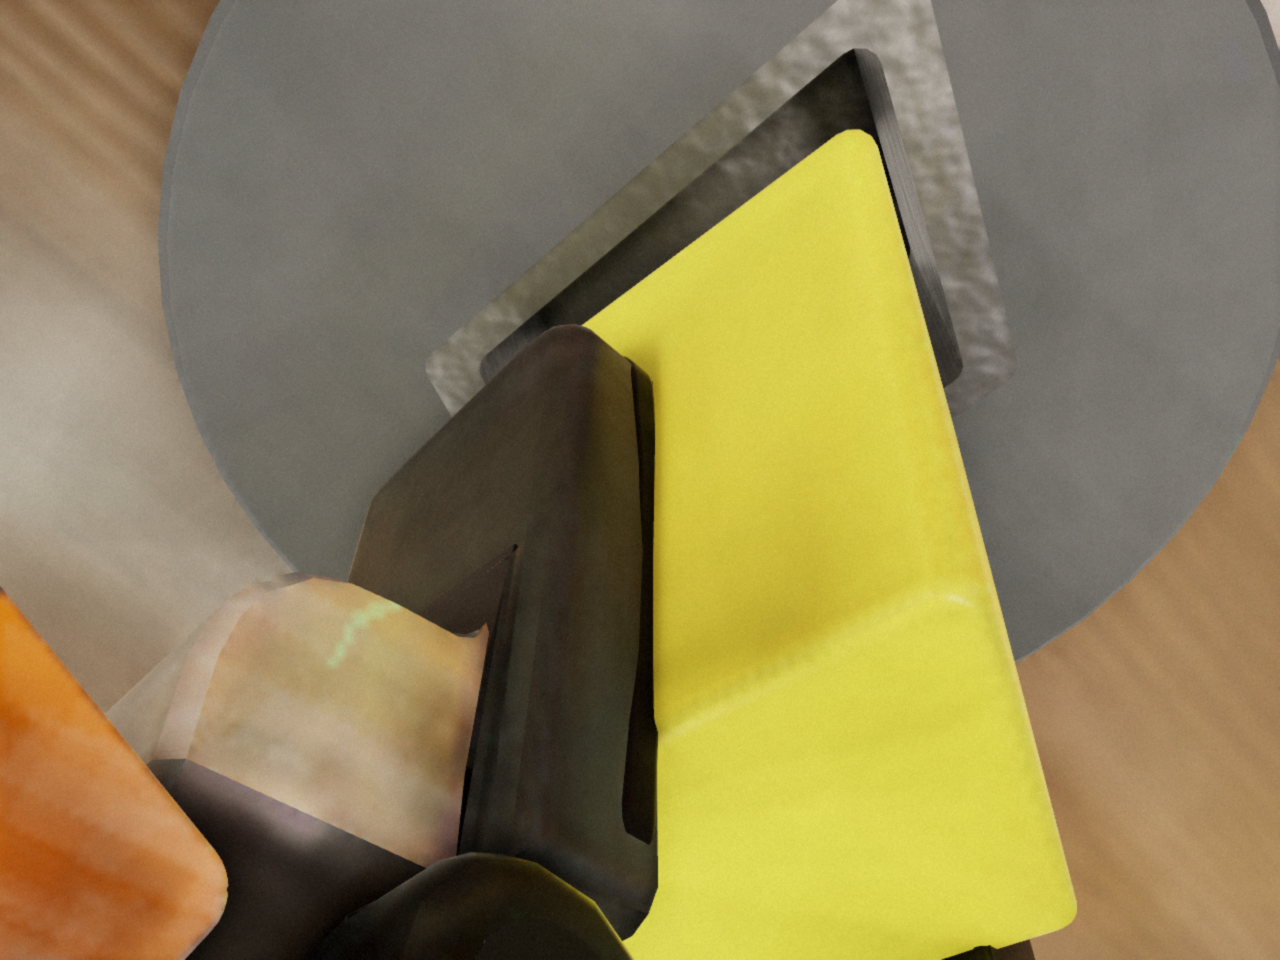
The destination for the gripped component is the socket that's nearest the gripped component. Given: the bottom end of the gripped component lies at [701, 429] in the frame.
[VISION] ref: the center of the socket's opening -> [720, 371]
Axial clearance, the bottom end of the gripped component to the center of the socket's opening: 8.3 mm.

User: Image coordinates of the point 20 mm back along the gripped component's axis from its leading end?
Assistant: [699, 621]

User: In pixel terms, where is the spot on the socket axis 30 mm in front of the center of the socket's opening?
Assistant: [741, 606]

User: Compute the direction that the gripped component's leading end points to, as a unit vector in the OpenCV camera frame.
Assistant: [0.05, -0.67, 0.74]

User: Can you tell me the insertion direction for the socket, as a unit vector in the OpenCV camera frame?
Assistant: [0.02, -0.57, 0.82]

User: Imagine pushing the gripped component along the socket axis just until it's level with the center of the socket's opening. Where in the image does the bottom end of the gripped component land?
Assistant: [698, 377]

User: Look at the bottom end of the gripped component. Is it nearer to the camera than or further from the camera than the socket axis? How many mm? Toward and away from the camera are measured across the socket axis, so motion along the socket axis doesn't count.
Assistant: 0 mm

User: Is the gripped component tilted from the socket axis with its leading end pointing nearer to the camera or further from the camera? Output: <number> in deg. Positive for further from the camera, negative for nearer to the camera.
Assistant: -7

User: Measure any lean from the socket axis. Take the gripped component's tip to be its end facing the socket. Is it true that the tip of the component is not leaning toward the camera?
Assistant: No

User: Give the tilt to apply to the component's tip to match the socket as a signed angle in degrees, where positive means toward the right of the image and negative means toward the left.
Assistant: -2°

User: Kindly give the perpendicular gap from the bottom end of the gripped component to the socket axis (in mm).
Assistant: 2
